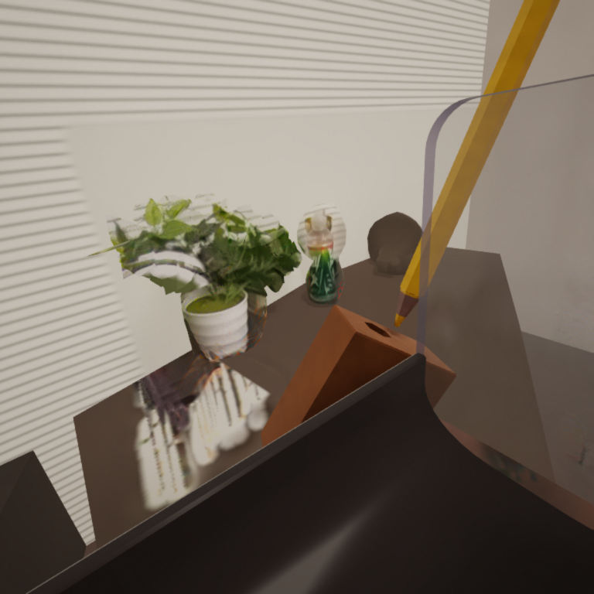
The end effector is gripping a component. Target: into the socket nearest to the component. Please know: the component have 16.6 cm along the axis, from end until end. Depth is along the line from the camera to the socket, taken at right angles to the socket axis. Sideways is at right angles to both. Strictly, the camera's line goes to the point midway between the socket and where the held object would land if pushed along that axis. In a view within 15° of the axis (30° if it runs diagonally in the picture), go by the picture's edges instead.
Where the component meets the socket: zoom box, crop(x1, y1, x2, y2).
crop(320, 280, 430, 390)
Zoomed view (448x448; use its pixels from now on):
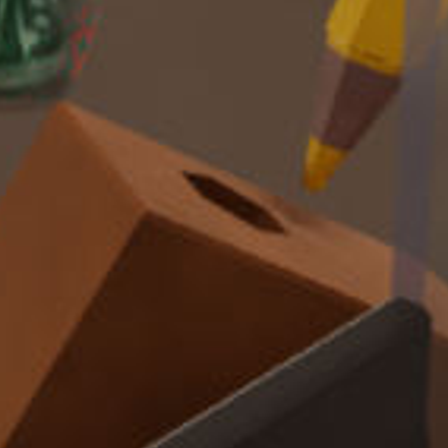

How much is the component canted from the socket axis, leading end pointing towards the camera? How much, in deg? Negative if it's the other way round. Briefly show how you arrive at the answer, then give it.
If it were straight, the component would be seen about 80° from end-on
It's seen about 74° from end-on
Its tail end leans 80 - 74 = 6° towards the camera, so its leading end points away from the camera
So: -6

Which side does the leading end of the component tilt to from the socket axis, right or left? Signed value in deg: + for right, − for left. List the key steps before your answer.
Leading end at (310,188)
10 mm back along its center line: (362,71)
If it were straight, that would be at (380,77)
The difference has a component of 18.6 px left
At about 13.87 px/mm, that's 18.6 / 13.87 = 1.3 mm
Its tail end leans asin(1.3 / 10) = 7° that way, so its leading end points right
So: 7

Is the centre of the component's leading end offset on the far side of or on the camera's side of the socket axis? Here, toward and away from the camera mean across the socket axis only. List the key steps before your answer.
Leading end at (310,188), socket at (234,202)
Gap along the axis ≈ 3.1 mm
Pushed straight in, it lands at (288,222)
Its miss has a component of 11.4 px away from the camera
Scale that way ≈ 2.58 px/mm
Offset = 11.4 / 2.58 = 4.4 mm
So: far side
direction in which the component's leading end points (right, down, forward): [-0.30, 0.90, 0.30]
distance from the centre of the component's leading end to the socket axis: 6.1 mm
